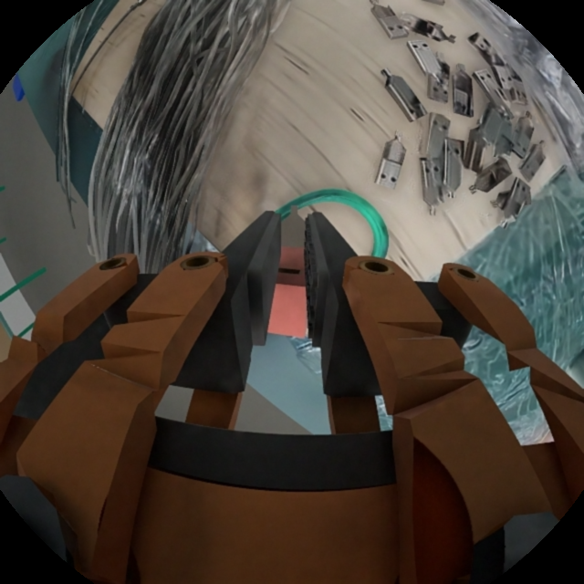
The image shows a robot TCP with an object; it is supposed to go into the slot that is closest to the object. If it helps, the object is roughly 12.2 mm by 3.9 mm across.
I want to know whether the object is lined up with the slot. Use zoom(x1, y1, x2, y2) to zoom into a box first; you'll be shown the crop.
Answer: zoom(220, 180, 340, 300)
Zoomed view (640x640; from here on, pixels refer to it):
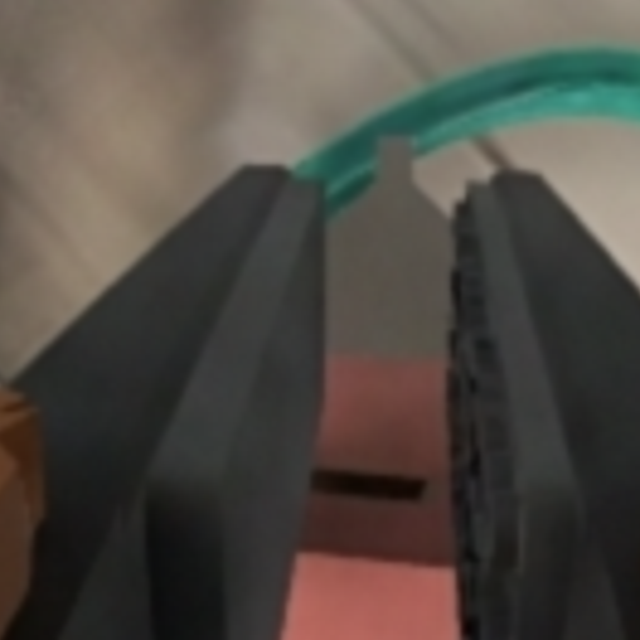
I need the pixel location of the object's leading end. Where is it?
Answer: [385, 357]
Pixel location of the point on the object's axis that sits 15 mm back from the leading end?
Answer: [390, 180]
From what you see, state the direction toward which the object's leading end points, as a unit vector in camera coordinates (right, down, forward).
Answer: [-0.03, 0.98, 0.21]
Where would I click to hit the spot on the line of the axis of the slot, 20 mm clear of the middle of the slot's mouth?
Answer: [348, 260]
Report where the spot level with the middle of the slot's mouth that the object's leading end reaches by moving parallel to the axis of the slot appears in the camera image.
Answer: [384, 482]
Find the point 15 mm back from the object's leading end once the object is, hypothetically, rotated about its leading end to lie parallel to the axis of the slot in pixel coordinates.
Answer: [386, 182]
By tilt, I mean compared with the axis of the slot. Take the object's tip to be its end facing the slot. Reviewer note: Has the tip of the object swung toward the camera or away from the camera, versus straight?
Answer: The tip has swung 17.3° toward the camera.
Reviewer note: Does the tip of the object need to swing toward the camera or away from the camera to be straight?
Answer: The tip needs to swing 17.3° away from the camera.
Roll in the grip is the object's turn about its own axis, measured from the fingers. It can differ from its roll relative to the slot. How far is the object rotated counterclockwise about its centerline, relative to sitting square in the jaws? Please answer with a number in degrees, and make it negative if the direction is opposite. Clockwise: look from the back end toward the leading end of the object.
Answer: -11.4
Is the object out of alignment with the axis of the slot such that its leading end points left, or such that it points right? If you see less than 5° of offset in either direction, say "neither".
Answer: neither
